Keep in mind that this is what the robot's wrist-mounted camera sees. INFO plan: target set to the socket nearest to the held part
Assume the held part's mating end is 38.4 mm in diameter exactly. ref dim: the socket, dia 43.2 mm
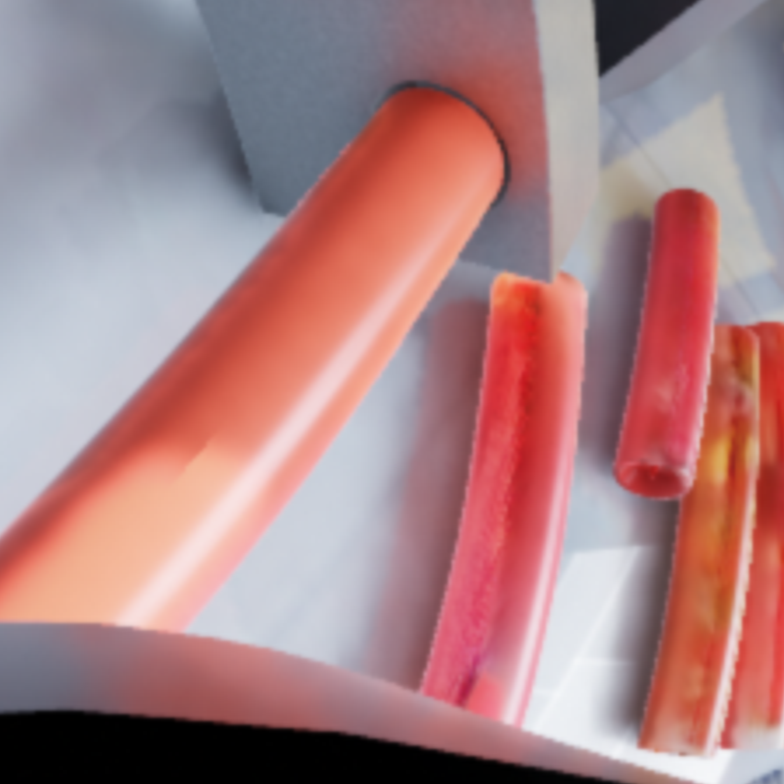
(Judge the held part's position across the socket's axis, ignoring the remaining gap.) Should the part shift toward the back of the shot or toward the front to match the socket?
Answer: Toward the back
